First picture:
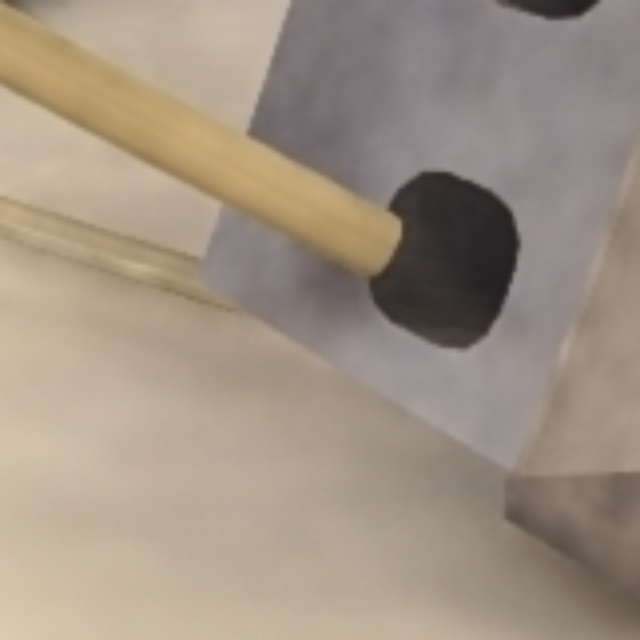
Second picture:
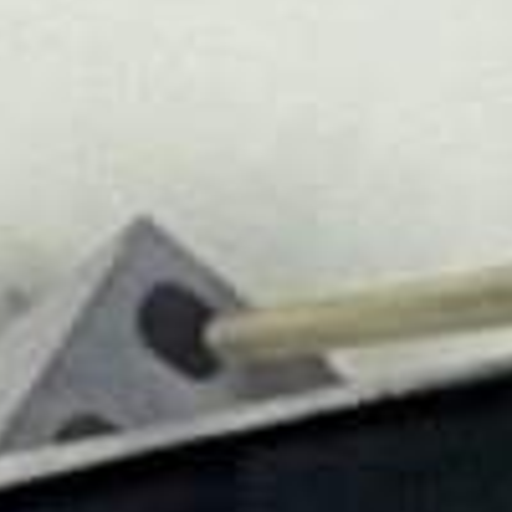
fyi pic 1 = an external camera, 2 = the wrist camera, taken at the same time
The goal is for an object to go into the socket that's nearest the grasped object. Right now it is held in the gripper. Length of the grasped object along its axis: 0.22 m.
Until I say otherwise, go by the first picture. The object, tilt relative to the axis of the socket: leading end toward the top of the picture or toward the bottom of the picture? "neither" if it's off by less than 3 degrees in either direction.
down
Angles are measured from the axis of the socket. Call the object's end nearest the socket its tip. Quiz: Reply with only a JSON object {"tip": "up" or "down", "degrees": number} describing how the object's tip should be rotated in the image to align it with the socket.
{"tip": "up", "degrees": 14.5}
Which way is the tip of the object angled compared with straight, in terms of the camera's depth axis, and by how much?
Toward the camera, 13.1°
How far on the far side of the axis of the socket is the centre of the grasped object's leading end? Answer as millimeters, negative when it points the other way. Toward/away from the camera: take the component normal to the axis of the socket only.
3.6
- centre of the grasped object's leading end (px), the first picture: [373, 242]
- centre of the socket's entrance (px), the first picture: [440, 260]
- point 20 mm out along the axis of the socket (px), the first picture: [194, 216]
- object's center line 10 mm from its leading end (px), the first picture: [246, 175]
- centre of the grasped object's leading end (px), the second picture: [224, 339]
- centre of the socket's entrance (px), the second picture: [184, 330]
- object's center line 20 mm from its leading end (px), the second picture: [351, 322]
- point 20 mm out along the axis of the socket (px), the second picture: [288, 248]
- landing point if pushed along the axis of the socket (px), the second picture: [212, 348]
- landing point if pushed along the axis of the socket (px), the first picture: [398, 247]
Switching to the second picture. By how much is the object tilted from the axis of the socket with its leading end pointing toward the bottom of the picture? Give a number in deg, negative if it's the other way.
-18.2
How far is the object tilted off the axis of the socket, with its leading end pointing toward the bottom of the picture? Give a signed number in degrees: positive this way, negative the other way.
-18.2
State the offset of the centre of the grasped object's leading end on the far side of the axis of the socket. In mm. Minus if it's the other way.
1.4
